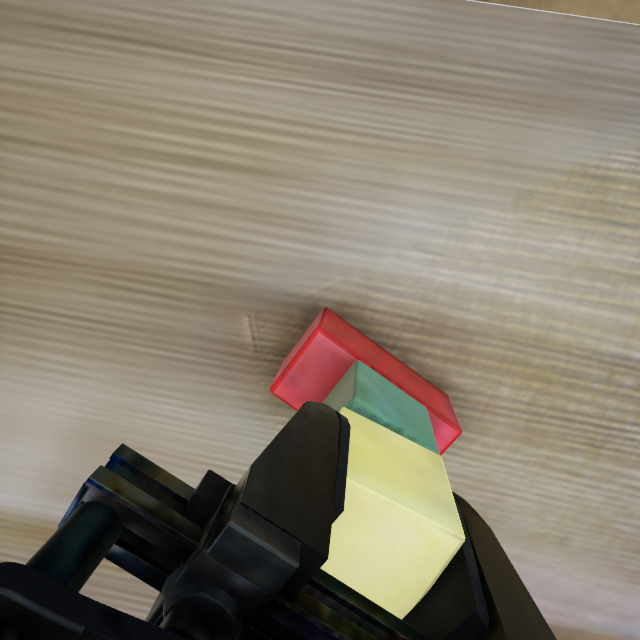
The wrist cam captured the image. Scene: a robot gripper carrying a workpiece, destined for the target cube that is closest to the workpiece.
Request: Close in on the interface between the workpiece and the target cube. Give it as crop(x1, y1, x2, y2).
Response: crop(240, 290, 550, 600)
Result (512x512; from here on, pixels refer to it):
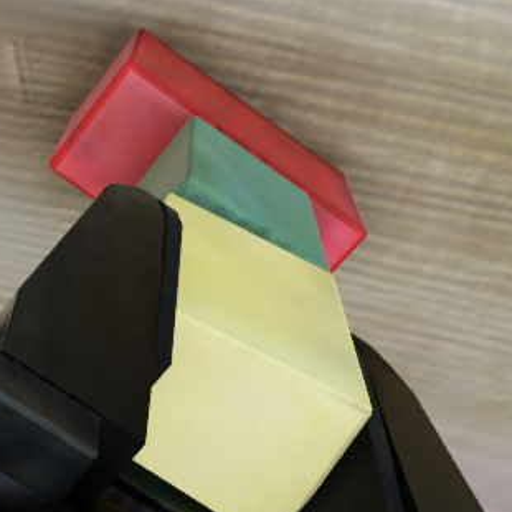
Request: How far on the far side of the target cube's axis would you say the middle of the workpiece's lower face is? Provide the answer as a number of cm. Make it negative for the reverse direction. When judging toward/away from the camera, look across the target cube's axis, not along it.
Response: -0.08
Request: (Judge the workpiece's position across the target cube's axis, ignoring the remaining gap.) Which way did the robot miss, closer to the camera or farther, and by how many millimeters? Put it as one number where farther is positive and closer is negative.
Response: -0.8 mm
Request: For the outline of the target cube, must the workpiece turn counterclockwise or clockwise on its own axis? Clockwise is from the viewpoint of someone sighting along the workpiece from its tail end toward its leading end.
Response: clockwise
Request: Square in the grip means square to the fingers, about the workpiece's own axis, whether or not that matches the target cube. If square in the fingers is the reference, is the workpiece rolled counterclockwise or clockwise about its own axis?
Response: counterclockwise
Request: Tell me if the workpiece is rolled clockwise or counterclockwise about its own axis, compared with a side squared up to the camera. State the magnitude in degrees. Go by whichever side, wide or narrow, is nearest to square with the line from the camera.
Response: clockwise, 28.1°
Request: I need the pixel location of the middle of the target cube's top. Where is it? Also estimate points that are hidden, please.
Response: (208, 289)
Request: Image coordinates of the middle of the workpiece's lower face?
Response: (208, 303)
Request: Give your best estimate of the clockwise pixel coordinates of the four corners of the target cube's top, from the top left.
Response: (190, 174), (335, 276), (224, 395), (86, 301)
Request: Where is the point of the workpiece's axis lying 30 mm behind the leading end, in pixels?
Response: (208, 443)
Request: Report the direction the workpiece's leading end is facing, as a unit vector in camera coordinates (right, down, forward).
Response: [0.09, -0.25, 0.96]
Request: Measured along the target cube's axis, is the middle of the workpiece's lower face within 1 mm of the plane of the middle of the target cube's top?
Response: no
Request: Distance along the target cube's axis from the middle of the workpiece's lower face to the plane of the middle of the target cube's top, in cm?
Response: 0.52 cm
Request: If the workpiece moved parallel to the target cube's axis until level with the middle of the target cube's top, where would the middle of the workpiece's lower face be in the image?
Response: (208, 285)
